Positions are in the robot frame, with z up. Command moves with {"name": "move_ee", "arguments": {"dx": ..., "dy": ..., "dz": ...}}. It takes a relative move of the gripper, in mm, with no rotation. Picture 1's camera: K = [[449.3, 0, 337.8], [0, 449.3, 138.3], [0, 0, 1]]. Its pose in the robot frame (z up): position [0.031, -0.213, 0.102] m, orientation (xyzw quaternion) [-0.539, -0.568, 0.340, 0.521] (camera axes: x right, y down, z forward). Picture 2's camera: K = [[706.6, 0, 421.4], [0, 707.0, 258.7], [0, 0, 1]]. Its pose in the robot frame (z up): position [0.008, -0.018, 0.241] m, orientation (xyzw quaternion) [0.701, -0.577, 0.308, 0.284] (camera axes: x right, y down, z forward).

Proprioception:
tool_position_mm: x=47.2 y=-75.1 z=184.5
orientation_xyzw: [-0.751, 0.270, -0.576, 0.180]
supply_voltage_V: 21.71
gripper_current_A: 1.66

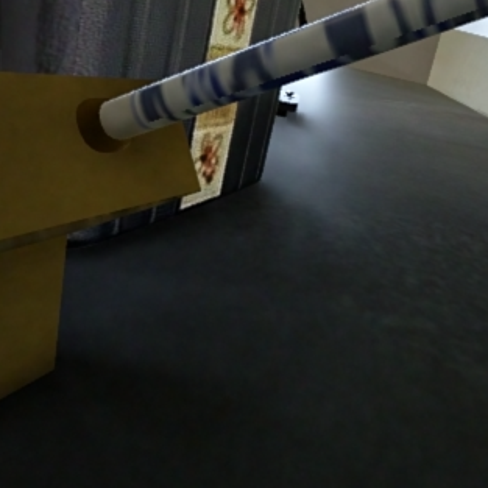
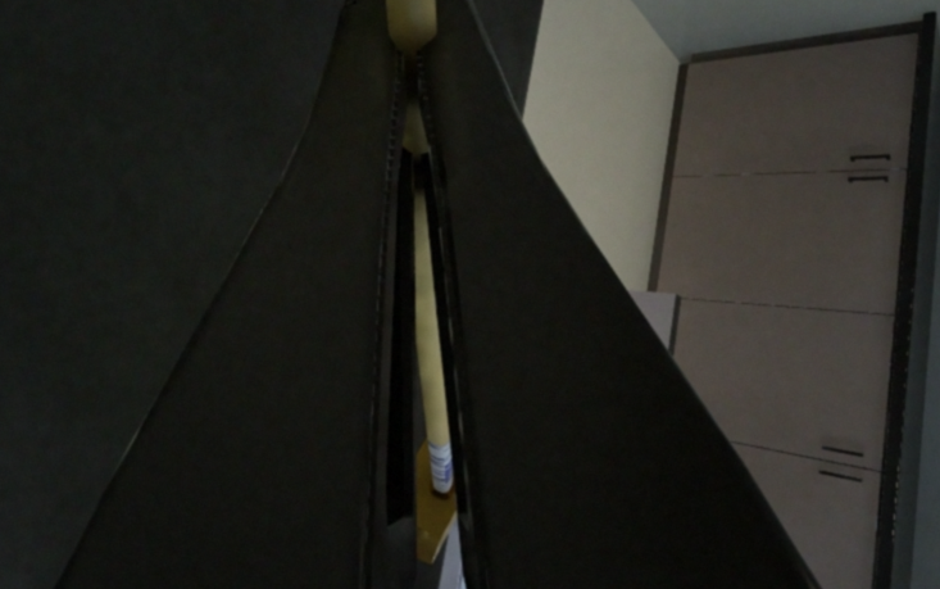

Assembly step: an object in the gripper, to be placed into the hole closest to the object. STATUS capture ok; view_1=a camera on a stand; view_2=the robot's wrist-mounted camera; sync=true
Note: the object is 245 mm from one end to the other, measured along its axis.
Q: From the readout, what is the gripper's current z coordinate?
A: 184.5 mm
